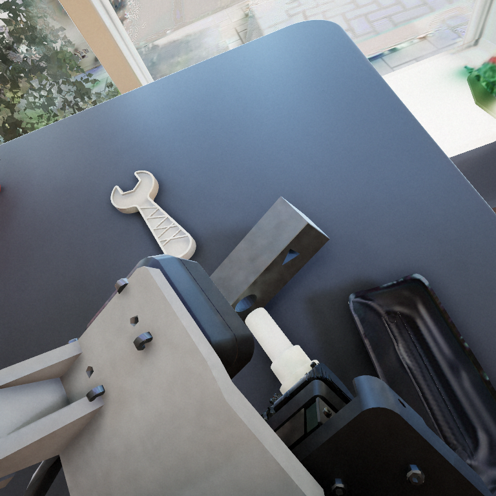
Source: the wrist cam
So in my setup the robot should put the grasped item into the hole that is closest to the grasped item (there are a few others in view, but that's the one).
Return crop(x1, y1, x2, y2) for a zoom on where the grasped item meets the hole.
crop(200, 260, 340, 400)
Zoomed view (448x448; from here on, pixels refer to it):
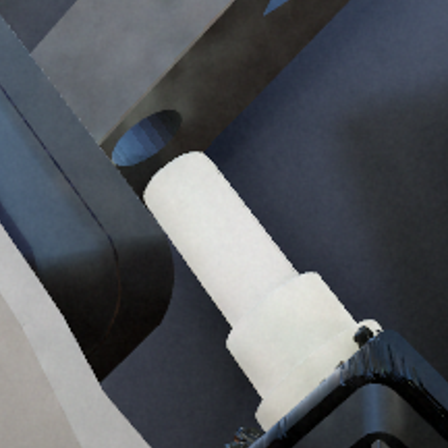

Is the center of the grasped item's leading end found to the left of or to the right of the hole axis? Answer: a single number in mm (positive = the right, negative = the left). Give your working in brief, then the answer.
Leading end at [173, 175], hole at [147, 138]
Gap along the axis ≈ 9.1 mm
Pushed straight in, it lands at [149, 141]
Its miss has a component of 0.1 px to the right
Scale that way ≈ 4.95 px/mm
Offset = 0.1 / 4.95 = 0.0 mm
Answer: 0.0

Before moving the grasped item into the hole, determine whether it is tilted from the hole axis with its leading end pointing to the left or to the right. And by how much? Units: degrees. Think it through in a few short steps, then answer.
Leading end at [173, 175]
30 mm back along its center line: [265, 300]
If it were straight, that would be at [262, 302]
The difference has a component of 3.6 px to the right
At about 5.51 px/mm, that's 3.6 / 5.51 = 0.7 mm
Its tail end leans asin(0.7 / 30) = 1° that way, so its leading end points to the left
Answer: 1° left

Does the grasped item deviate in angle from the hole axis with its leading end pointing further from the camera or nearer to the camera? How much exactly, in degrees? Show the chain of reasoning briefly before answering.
If it were straight, the grasped item would be seen about 67° from end-on
It's seen about 68° from end-on
Its tail end leans 68 - 67 = 1° further from the camera, so its leading end points nearer to the camera
Answer: 1° nearer

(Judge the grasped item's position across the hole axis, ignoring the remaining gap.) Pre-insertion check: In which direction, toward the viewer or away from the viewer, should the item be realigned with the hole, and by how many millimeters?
Toward the viewer, 2.0 mm

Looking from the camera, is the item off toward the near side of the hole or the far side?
Far side

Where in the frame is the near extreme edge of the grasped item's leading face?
[165, 163]

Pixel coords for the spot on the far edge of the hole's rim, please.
[157, 152]

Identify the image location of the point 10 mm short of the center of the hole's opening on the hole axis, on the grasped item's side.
[173, 176]

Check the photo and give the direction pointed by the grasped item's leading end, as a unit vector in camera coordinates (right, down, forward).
[-0.55, -0.65, 0.53]
